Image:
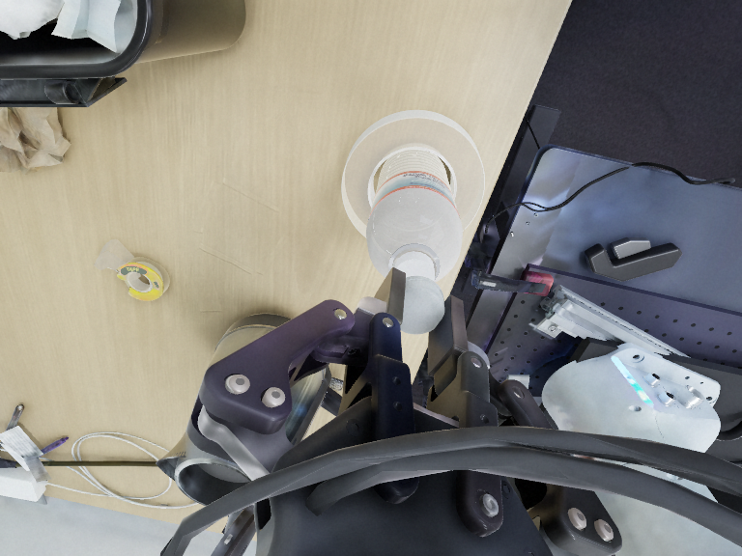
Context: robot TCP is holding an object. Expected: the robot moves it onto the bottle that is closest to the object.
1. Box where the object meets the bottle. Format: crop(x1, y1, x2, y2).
crop(370, 220, 480, 330)
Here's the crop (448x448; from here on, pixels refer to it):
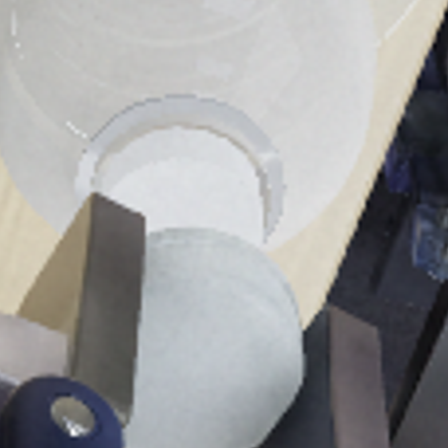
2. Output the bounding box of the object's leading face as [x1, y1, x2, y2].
[71, 225, 299, 420]
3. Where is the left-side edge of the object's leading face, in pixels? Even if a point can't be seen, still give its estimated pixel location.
(71, 329)
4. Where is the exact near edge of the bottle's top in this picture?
(179, 157)
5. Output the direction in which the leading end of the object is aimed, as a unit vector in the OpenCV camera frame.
[0.07, -0.46, 0.88]
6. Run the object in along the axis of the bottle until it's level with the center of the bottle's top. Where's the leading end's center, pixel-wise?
(183, 245)
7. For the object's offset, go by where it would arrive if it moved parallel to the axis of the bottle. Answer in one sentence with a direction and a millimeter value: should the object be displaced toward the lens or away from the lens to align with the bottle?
It should be displaced 2 mm toward the lens.
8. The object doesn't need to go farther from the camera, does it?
No, it doesn't.
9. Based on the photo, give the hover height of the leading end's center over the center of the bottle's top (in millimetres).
20
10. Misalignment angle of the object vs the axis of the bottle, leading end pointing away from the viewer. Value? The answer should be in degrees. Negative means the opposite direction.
3.0
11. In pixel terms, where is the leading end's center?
(184, 326)
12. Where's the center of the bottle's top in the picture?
(180, 231)
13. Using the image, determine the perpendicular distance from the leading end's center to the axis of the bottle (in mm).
2
